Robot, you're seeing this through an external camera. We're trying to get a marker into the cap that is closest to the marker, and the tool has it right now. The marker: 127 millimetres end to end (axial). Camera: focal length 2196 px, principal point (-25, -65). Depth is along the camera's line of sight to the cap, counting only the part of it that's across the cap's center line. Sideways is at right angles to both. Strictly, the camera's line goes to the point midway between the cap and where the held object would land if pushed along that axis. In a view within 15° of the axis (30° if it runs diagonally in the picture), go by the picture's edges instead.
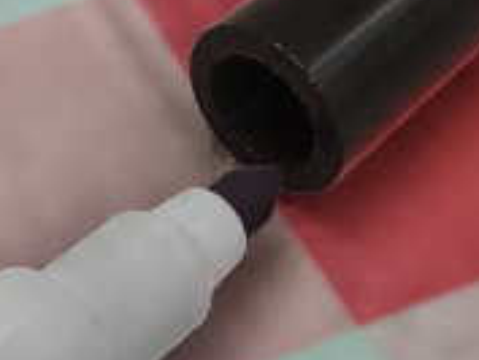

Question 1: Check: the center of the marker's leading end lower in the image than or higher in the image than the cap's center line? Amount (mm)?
4.5 mm lower
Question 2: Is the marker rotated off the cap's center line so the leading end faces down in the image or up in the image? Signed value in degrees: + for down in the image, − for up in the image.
1
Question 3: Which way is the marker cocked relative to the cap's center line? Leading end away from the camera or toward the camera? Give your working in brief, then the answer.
If it were straight, the marker would be seen about 57° from end-on
It's seen about 53° from end-on
Its tail end leans 57 - 53 = 4° toward the camera, so its leading end points away from the camera
Answer: away
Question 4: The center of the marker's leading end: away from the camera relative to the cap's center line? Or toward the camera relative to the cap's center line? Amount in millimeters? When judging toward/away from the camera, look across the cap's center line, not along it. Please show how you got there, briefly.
Leading end at (278, 171), cap at (261, 112)
Gap along the axis ≈ 2.6 mm
Pushed straight in, it lands at (298, 154)
Its miss has a component of 1.4 px toward the camera
Scale that way ≈ 6.77 px/mm
Offset = 1.4 / 6.77 = 0.2 mm
Answer: 0.2 mm toward
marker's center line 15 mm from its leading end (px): (158, 268)
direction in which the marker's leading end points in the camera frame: [0.70, -0.44, 0.56]
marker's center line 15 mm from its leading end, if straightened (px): (154, 274)
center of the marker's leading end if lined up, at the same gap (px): (241, 129)
